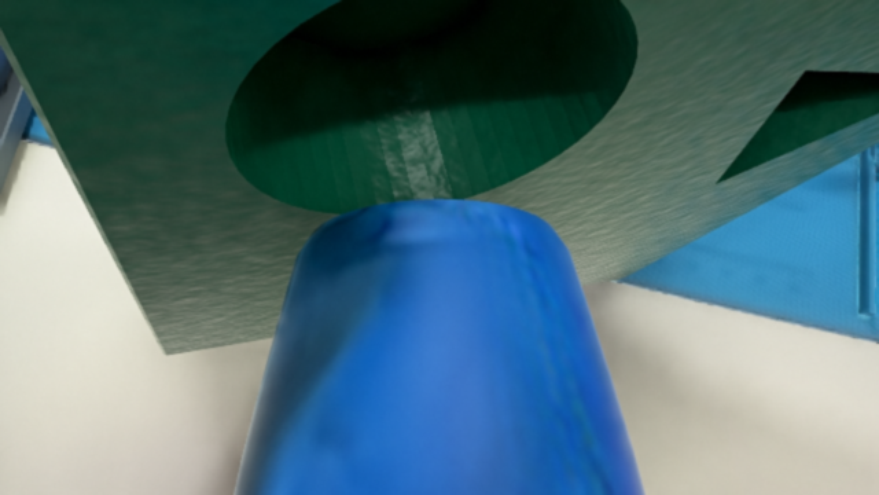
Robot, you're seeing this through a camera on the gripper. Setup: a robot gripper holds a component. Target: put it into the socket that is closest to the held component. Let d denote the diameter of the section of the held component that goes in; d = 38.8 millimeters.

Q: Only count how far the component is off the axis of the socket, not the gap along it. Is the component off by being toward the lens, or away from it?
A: Away from the lens, 11.5 mm.

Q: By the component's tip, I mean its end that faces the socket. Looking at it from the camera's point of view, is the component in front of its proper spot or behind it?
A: behind

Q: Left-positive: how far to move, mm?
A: -3.7 mm

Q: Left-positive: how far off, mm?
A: 3.7 mm

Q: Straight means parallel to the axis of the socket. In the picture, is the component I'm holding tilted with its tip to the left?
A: No

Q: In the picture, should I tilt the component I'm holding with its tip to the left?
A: Yes

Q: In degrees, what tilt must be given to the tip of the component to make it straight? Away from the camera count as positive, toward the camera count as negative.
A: -2°
